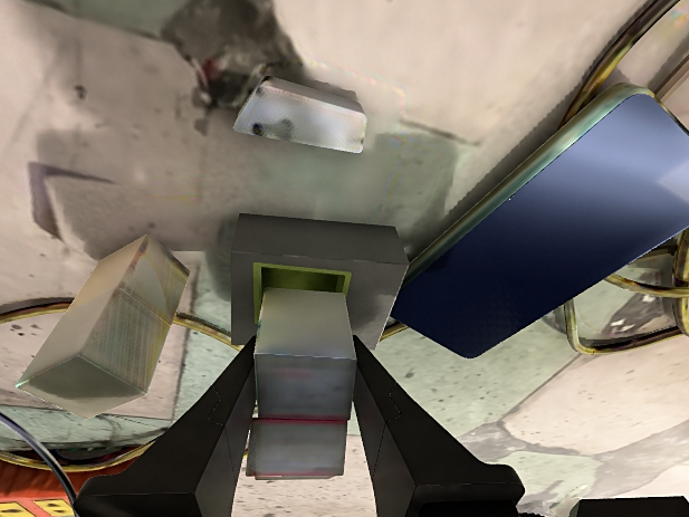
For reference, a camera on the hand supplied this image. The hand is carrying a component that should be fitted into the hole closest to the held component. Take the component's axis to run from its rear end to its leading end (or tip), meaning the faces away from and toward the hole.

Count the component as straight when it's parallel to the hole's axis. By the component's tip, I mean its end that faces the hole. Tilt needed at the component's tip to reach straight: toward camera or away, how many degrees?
Toward, 12.0°
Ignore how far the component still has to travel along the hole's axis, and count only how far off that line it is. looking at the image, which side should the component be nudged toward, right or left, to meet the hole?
left
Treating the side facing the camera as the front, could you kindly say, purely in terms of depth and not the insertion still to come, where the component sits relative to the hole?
Behind it
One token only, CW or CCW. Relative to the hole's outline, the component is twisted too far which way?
CCW
